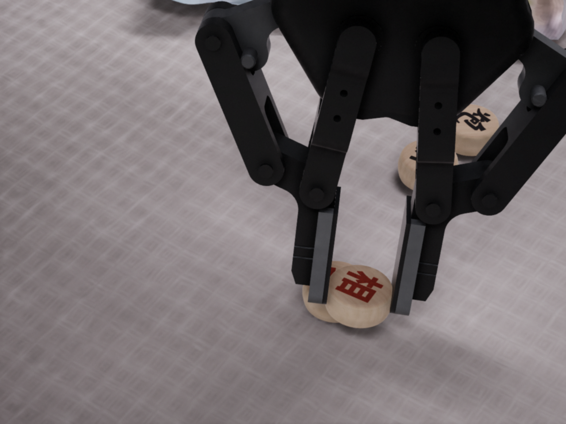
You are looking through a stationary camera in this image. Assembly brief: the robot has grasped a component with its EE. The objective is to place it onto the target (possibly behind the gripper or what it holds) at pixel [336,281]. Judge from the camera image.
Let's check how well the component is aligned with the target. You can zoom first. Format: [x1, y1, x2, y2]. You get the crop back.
[250, 224, 450, 424]
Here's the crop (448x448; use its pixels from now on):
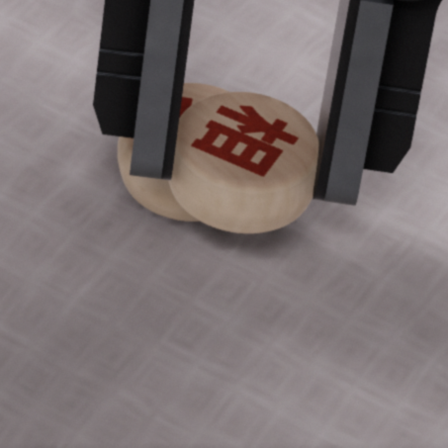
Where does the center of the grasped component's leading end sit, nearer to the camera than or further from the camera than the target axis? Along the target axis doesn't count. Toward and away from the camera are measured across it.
nearer
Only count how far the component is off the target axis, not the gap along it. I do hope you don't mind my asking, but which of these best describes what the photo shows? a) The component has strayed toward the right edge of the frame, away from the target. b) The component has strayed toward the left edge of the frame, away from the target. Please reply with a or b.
a
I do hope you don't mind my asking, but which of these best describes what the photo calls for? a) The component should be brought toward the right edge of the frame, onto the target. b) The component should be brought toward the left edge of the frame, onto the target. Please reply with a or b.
b
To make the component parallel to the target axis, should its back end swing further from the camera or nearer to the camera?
nearer
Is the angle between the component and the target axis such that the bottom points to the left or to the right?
left
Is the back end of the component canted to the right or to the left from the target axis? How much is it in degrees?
right, 3°
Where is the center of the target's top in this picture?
(193, 128)
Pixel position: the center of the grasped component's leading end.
(239, 186)
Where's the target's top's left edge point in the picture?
(122, 122)
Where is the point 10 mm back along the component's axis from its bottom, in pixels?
(247, 140)
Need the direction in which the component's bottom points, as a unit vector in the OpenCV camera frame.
[-0.08, 0.77, 0.64]
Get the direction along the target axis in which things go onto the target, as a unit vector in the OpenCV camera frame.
[-0.03, 0.74, 0.67]
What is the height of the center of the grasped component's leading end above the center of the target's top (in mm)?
2.7 mm
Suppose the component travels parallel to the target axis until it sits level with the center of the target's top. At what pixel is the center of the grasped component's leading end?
(238, 198)
